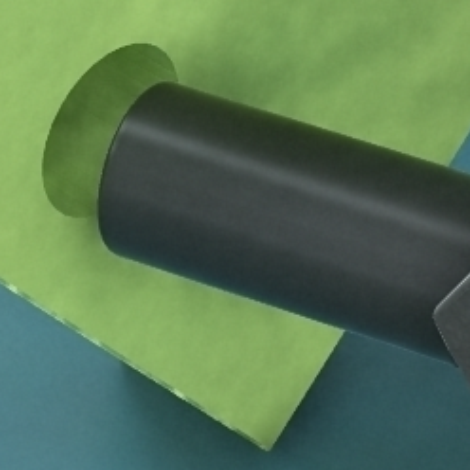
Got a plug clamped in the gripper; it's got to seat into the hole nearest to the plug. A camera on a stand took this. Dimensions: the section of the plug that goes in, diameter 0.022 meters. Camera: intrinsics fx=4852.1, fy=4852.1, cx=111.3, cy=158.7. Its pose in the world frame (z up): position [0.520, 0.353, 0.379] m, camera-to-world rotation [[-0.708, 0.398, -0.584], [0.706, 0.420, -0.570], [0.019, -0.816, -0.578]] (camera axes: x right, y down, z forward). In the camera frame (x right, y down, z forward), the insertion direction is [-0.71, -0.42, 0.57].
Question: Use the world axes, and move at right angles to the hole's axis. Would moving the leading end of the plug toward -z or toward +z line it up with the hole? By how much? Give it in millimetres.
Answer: 2.4 mm +z

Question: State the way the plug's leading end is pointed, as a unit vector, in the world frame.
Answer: [0.26, -0.96, -0.03]

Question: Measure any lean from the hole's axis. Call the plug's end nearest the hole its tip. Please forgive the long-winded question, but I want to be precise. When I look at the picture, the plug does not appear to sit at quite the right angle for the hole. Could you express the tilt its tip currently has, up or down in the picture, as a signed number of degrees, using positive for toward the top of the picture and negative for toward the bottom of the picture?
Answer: -11.8°

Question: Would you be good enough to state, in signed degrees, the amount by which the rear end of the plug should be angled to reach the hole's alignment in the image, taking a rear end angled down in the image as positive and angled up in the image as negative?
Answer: +11.8°

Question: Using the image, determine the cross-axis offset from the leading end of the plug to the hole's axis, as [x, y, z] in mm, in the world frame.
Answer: [-0.4, 0.0, 2.4]

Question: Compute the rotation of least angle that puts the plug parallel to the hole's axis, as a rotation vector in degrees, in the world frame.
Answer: [-2, 0, -15]

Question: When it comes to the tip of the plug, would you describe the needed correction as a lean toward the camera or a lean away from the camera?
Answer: Away

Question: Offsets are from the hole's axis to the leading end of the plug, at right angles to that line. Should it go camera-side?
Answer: Yes.

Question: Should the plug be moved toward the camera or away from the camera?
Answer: toward the camera

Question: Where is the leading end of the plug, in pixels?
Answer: (139, 166)

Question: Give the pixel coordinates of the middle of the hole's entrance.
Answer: (110, 130)

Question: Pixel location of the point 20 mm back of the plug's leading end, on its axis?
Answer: (286, 213)

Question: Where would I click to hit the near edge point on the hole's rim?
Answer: (62, 102)

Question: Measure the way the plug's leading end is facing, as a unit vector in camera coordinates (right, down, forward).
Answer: [-0.87, -0.28, 0.41]

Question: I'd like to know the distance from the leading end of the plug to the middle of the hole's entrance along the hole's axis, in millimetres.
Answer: 5.3

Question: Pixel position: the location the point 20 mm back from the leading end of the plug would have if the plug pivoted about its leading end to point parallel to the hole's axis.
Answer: (259, 238)

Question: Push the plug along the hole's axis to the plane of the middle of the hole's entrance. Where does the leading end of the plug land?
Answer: (108, 148)

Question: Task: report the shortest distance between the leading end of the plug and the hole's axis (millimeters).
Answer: 2.5
